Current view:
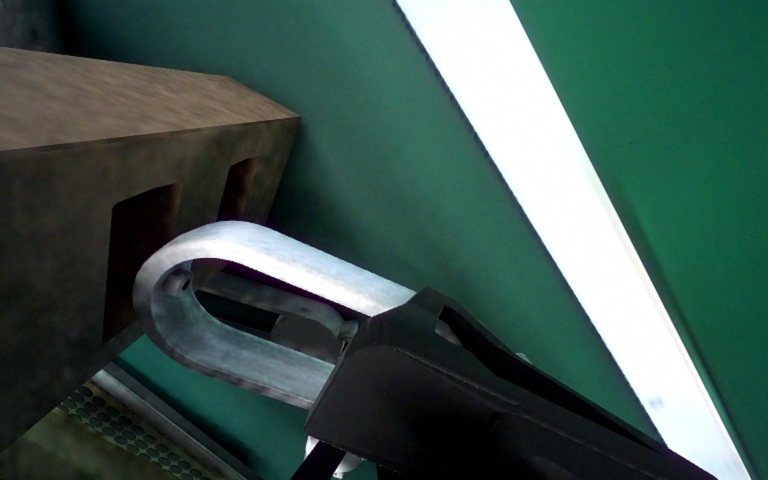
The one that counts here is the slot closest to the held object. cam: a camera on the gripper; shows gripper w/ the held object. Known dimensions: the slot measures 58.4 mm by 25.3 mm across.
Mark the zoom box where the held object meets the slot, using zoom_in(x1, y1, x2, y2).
zoom_in(50, 140, 390, 480)
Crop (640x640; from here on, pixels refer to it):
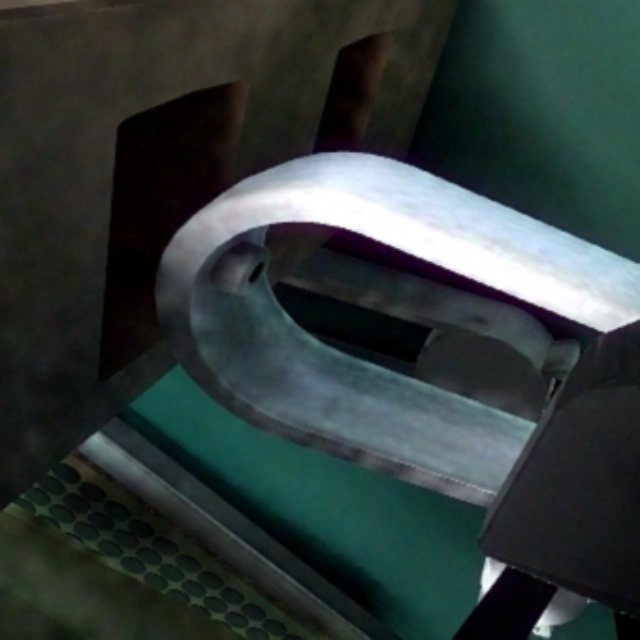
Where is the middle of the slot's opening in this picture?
(173, 232)
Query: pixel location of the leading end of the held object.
(192, 241)
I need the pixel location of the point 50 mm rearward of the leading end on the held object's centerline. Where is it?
(462, 345)
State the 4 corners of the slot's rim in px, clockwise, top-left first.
(117, 115), (252, 72), (208, 305), (96, 390)
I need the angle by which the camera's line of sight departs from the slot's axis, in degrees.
63 deg
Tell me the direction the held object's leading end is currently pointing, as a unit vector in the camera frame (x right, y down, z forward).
[-0.89, -0.41, -0.18]
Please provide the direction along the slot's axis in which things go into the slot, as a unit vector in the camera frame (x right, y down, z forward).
[-0.89, -0.45, -0.09]
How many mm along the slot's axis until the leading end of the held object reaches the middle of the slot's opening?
4.4 mm
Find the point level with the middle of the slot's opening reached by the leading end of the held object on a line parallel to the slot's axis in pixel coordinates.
(168, 230)
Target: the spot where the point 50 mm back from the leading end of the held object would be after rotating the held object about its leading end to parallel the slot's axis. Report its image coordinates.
(453, 363)
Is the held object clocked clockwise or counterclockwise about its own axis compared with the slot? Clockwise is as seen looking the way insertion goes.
clockwise
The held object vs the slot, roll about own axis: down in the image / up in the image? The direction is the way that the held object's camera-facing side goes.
up
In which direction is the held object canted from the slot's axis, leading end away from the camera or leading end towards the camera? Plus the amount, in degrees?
towards, 4 deg
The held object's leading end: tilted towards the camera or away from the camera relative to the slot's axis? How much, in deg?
towards, 4 deg
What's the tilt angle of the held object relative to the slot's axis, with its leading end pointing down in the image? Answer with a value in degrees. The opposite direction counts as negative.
4
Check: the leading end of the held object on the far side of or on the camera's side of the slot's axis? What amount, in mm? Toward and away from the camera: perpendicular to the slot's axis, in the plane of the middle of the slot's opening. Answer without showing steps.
camera's side, 1.9 mm
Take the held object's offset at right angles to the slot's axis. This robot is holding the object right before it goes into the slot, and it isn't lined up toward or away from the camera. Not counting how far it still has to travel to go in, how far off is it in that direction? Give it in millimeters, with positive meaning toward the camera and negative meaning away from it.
+1.9 mm
